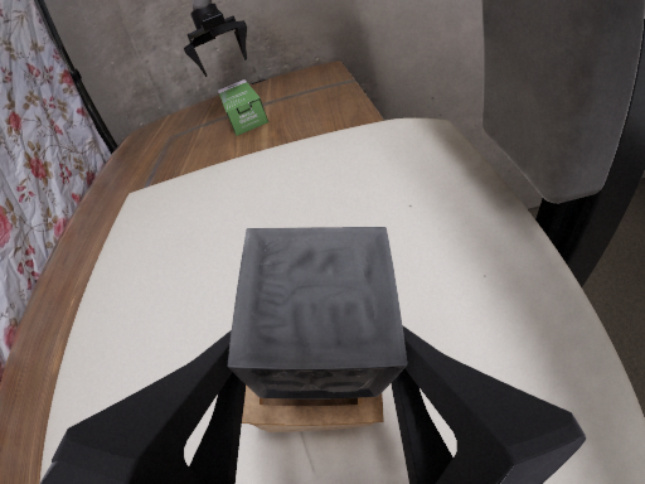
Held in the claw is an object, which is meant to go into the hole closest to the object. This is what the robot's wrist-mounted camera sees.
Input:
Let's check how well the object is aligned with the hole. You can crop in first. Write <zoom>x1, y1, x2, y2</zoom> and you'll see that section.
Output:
<zoom>220, 210, 450, 440</zoom>
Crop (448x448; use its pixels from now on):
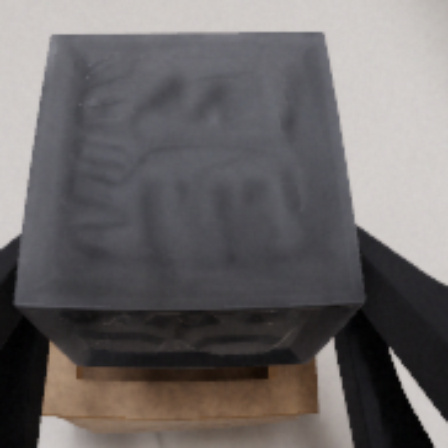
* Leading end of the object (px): (191, 260)
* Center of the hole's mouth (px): (176, 285)
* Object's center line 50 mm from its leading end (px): (188, 164)
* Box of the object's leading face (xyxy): [75, 162, 309, 366]
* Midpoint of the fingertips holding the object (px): (188, 249)
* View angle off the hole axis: 9.6 deg
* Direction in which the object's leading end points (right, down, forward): [0.00, 0.61, 0.79]
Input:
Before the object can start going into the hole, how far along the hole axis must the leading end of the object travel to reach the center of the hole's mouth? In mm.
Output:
Hard to tell when looking along the axis: about 18 to 38 mm. A side view would help.
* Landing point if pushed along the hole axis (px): (185, 284)
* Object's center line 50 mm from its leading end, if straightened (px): (206, 199)
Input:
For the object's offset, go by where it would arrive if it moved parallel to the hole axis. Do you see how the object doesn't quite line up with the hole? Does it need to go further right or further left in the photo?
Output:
It needs to go further left.
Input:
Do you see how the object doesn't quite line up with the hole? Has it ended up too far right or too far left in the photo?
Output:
It's ended up too far right.
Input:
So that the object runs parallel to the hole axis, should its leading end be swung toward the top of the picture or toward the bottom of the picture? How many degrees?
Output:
Up, 7.5 deg
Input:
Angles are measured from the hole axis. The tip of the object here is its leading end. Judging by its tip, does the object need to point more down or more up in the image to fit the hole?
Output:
up
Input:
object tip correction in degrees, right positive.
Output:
-3.5
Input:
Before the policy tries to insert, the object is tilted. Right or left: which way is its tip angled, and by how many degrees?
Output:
Right, 3.5 degrees
